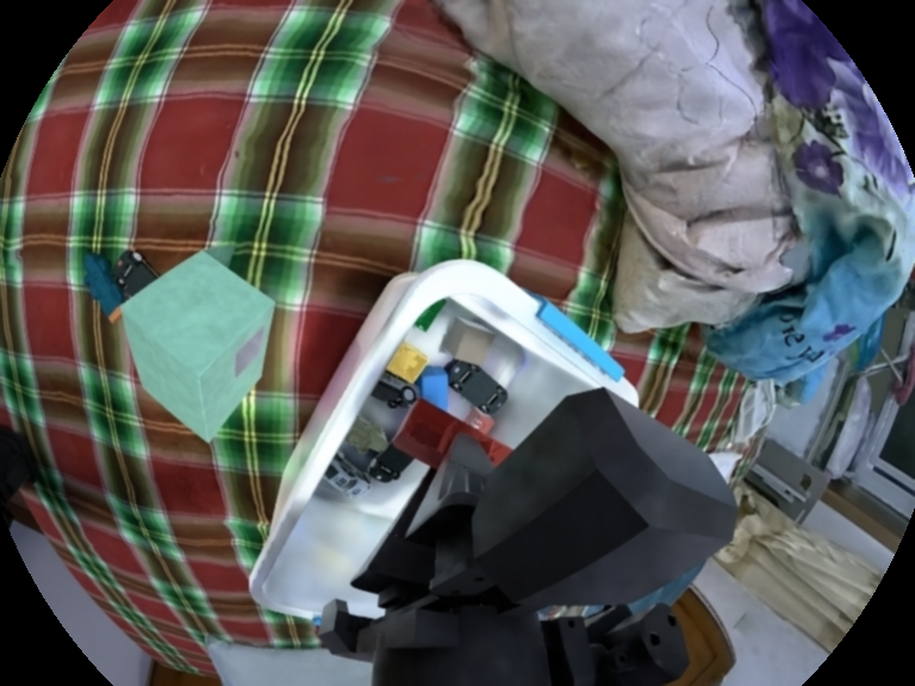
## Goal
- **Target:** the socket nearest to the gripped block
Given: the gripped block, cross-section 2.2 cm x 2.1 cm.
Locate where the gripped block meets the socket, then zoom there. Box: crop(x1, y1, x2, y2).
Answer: crop(200, 160, 560, 520)
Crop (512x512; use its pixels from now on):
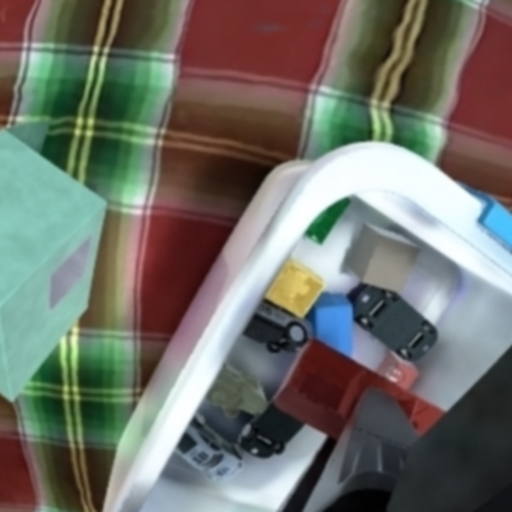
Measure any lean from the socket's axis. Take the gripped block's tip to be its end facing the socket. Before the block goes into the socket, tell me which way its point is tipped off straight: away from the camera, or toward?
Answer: Away
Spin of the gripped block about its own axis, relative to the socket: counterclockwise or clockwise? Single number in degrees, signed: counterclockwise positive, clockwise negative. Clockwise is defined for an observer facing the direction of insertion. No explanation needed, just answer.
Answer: 10
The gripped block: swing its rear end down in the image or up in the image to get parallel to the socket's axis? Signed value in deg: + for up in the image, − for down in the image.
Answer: 1
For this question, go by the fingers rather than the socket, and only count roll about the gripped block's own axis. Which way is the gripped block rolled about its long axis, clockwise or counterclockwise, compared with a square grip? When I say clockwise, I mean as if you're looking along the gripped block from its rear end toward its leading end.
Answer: counterclockwise
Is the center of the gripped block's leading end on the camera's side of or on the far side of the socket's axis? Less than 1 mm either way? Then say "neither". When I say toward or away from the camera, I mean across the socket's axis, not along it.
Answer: camera's side
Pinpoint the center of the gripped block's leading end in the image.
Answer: [290, 370]
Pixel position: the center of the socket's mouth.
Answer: [69, 274]
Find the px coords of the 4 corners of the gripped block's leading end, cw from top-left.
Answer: [312, 335], [285, 386], [268, 405], [293, 358]
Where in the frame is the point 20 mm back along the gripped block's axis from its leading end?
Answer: [339, 398]
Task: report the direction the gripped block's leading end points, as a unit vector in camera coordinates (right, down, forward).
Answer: [-0.84, -0.53, -0.10]
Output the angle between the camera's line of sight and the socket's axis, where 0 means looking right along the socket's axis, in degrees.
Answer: 71 deg
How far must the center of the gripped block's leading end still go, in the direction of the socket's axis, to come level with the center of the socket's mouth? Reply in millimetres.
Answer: 85 mm
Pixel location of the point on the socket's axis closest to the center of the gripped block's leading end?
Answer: [271, 400]
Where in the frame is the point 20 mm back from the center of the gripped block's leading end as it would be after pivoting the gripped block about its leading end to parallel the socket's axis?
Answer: [338, 397]
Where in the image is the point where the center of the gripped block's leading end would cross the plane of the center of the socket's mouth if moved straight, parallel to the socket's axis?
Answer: [85, 242]
